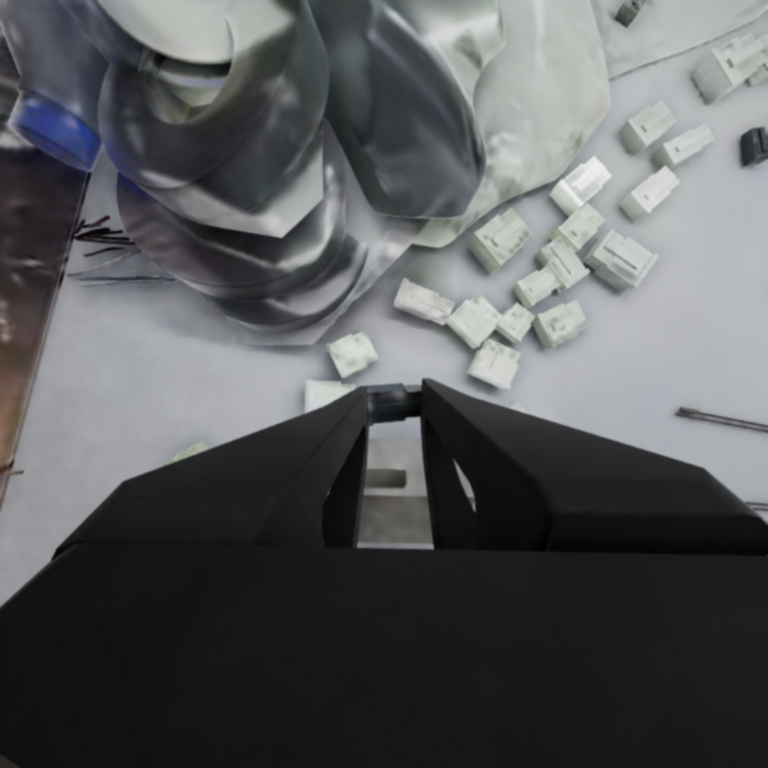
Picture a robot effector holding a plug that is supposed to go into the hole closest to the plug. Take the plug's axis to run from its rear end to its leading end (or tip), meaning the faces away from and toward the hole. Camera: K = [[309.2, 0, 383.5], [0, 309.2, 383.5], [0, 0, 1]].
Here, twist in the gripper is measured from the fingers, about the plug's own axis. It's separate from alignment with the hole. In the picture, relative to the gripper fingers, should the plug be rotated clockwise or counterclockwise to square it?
It should be rotated clockwise.
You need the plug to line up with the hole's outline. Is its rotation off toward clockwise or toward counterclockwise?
It's off toward counterclockwise.
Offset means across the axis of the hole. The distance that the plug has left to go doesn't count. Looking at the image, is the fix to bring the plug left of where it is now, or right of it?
The fix is to bring it left.
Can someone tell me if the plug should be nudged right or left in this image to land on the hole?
It should be nudged left.
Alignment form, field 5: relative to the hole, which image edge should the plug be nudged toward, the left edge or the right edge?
Left edge
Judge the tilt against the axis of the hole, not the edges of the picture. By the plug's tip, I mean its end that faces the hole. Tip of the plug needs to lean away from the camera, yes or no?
Yes
